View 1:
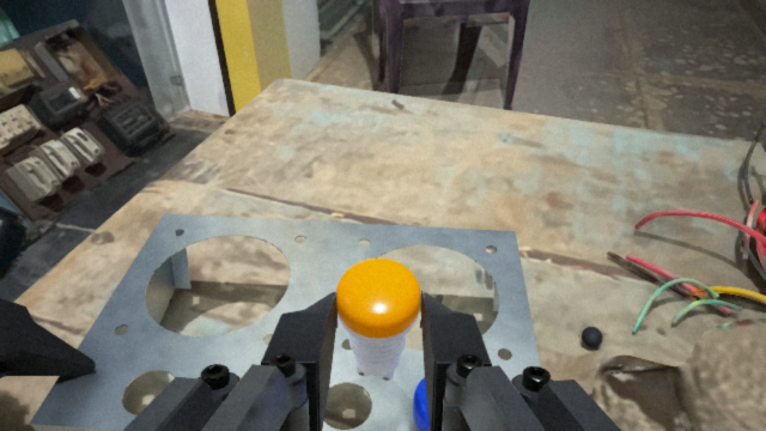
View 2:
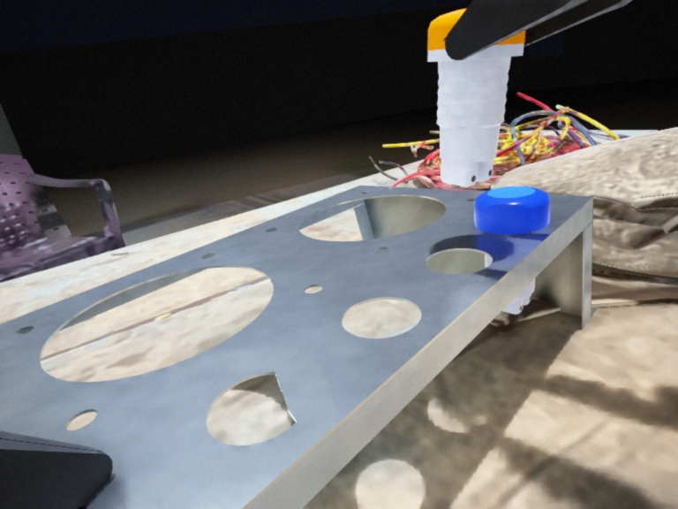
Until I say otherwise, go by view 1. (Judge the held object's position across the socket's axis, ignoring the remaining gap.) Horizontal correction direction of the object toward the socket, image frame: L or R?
L

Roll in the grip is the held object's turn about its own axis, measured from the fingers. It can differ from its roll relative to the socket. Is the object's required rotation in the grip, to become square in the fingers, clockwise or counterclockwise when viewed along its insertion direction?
Counterclockwise

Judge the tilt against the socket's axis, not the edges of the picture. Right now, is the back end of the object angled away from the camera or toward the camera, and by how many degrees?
Toward the camera, 6 degrees

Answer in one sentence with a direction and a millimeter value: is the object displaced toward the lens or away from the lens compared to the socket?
It is displaced 1.2 mm away from the lens.
